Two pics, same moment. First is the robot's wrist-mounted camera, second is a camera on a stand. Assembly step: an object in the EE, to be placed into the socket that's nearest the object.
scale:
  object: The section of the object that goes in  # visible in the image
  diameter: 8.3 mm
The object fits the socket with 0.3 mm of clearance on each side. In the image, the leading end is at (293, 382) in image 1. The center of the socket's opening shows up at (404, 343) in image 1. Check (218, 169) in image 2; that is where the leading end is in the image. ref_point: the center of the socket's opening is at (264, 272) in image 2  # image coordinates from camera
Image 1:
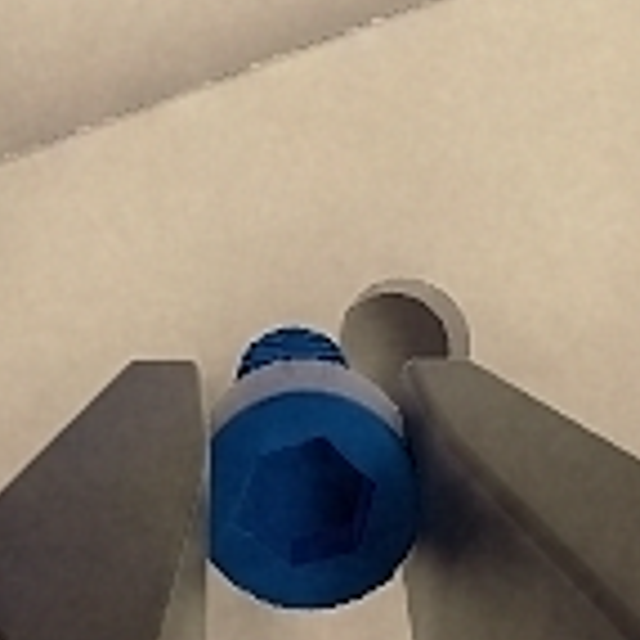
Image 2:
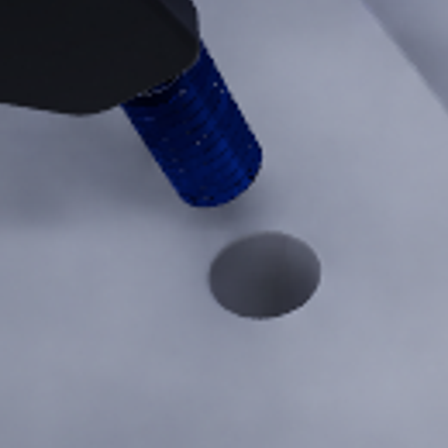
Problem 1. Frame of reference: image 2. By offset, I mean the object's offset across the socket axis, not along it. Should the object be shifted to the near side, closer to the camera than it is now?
Yes

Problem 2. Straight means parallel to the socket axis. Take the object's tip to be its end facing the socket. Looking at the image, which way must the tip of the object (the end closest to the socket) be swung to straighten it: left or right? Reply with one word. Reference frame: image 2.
left

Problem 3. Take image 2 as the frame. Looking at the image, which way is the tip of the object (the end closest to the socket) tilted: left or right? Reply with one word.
right

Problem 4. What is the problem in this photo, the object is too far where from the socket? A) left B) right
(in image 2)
A

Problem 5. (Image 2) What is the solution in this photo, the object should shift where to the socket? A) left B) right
B

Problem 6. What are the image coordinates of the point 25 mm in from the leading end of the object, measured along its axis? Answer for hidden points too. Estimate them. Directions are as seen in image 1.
(307, 488)

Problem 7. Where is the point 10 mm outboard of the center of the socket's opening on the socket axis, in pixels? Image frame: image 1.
(415, 337)

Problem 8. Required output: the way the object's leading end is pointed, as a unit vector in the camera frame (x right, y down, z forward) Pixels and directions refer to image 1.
[0.09, -0.11, 0.99]

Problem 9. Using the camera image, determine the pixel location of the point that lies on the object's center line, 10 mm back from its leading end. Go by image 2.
(171, 90)

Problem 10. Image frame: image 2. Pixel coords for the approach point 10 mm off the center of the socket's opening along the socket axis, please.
(252, 192)

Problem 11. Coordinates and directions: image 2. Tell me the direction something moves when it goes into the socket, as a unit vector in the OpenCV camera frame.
[0.01, 0.63, 0.78]

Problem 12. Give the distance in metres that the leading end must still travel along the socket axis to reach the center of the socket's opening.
0.0045 m

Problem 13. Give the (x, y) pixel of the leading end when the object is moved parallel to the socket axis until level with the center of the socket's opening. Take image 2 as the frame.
(225, 205)

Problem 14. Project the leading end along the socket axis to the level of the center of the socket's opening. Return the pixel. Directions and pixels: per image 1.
(293, 383)

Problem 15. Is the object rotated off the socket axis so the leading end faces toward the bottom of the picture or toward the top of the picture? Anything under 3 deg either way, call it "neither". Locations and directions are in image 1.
Up

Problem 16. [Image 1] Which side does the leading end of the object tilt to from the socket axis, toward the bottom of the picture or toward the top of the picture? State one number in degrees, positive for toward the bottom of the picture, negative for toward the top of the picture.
-14.7
